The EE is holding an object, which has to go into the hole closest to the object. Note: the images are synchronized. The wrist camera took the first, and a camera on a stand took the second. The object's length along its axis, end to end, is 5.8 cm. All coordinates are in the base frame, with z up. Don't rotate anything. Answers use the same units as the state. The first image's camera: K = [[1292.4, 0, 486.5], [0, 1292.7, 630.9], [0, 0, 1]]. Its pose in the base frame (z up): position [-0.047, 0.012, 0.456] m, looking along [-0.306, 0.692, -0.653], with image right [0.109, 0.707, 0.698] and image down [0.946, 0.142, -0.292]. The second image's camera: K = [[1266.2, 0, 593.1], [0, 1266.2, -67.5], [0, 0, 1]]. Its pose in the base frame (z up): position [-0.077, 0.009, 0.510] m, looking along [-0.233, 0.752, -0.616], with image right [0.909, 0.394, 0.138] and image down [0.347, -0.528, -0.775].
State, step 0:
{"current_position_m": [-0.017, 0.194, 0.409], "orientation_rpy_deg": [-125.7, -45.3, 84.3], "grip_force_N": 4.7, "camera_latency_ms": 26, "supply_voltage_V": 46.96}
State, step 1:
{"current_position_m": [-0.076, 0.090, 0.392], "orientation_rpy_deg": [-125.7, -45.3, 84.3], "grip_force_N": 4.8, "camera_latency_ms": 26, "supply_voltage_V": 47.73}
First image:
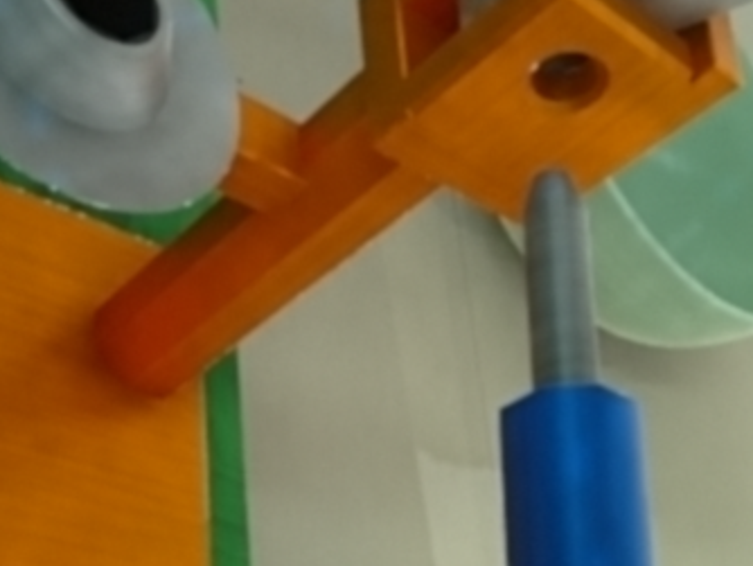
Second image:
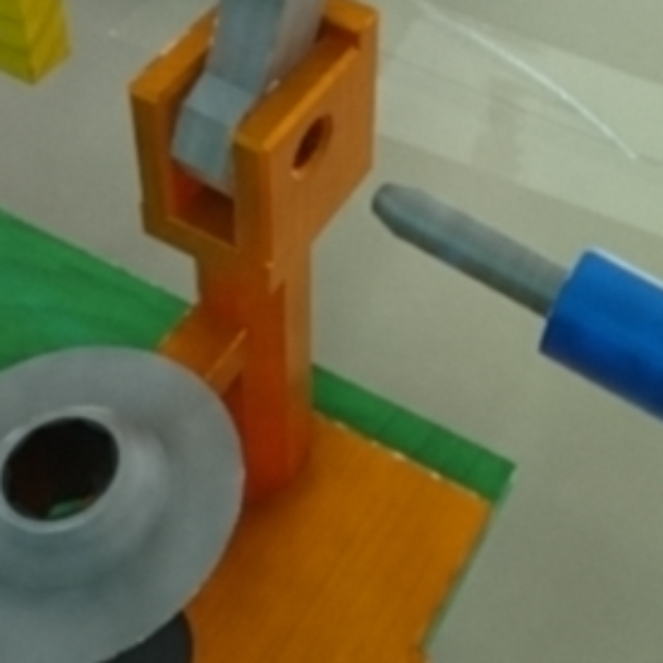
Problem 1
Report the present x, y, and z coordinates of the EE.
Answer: [-0.076, 0.090, 0.392]
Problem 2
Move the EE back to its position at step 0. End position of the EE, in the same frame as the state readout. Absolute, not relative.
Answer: [-0.017, 0.194, 0.409]
